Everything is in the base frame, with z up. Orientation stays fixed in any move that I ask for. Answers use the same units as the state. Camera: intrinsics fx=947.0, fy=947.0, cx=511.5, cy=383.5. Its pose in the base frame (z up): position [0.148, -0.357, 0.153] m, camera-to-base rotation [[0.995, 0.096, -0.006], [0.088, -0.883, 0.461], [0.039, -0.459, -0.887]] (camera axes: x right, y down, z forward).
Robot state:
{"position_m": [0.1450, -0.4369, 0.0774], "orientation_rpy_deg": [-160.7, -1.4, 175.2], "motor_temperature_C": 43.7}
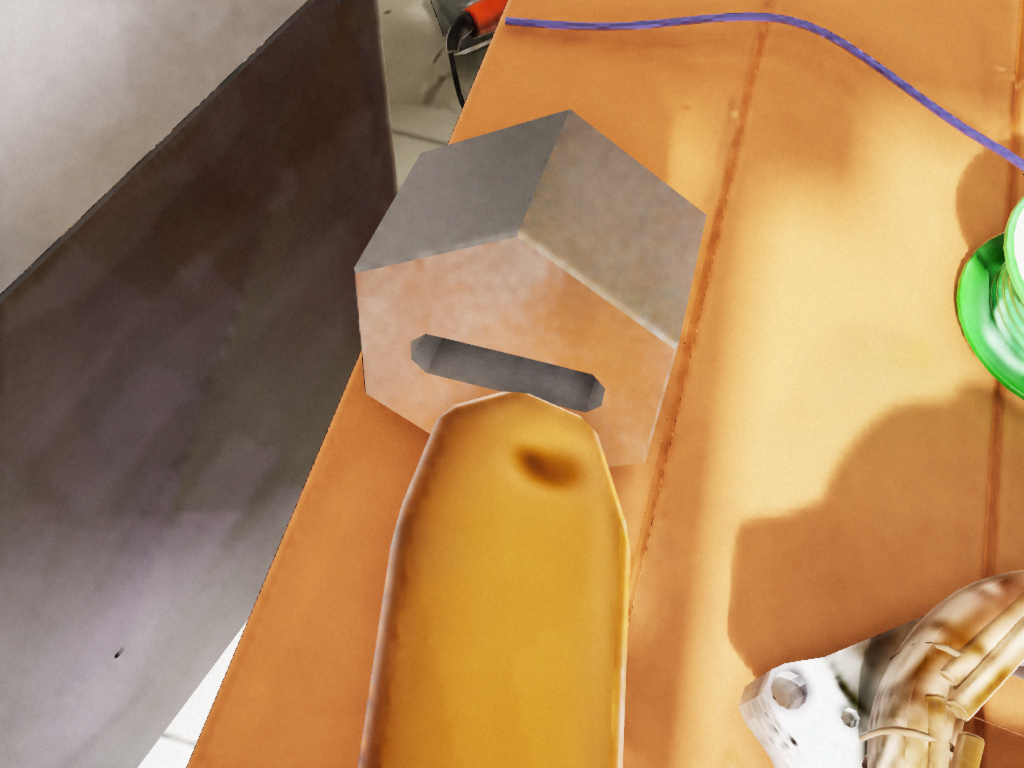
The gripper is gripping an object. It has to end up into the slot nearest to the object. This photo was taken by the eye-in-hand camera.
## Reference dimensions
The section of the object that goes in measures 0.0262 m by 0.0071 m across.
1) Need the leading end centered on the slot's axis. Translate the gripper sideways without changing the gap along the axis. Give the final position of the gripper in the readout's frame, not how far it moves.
[0.1398, -0.4367, 0.0740]

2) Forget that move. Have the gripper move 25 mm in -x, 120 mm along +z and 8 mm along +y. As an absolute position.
[0.1200, -0.4289, 0.1974]
